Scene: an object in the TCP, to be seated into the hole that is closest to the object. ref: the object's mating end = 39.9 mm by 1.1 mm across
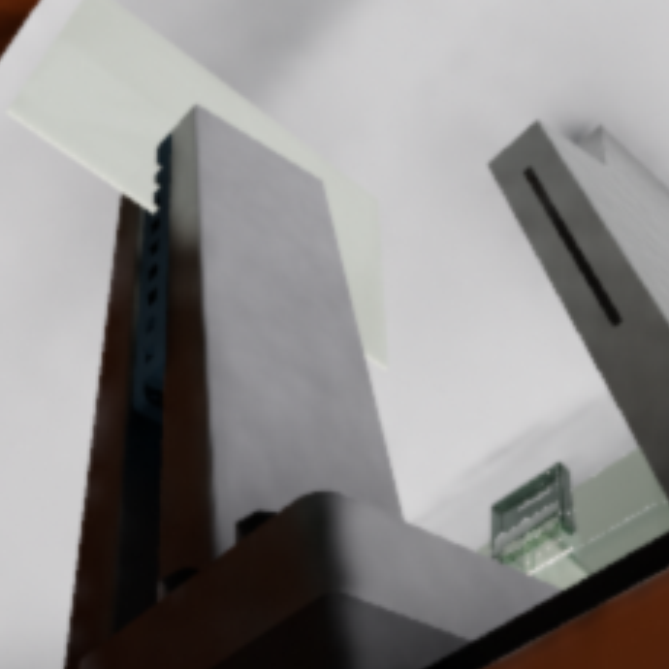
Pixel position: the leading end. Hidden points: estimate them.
(383,277)
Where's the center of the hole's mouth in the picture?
(568,239)
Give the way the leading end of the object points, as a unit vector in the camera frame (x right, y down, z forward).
[0.78, 0.58, 0.24]
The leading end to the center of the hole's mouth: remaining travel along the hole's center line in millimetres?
40.2 mm
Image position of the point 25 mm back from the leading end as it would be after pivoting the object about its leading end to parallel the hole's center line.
(261,216)
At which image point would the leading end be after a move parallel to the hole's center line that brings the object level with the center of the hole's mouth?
(541,356)
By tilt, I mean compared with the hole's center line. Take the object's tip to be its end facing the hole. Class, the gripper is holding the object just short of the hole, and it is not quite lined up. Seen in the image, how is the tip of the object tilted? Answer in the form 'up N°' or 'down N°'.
down 7.5°
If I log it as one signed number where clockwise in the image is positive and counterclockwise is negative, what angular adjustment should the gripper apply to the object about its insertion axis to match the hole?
-3.1°
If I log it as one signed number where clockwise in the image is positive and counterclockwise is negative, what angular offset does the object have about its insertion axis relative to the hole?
3.1°
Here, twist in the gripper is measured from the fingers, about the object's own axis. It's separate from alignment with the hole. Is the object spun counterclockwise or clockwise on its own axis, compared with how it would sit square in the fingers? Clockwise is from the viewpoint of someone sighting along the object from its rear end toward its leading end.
Clockwise
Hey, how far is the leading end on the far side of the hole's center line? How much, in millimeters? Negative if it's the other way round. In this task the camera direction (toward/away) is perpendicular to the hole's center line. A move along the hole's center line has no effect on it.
-7.7
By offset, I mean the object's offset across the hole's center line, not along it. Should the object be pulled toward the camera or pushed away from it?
pushed
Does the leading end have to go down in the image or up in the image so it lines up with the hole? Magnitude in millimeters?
21.0 mm up
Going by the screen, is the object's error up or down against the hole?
The error is down on the screen.
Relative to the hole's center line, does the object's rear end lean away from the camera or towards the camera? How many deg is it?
13.6° away
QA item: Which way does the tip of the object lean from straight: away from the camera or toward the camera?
The tip leans 13.6° toward the camera.
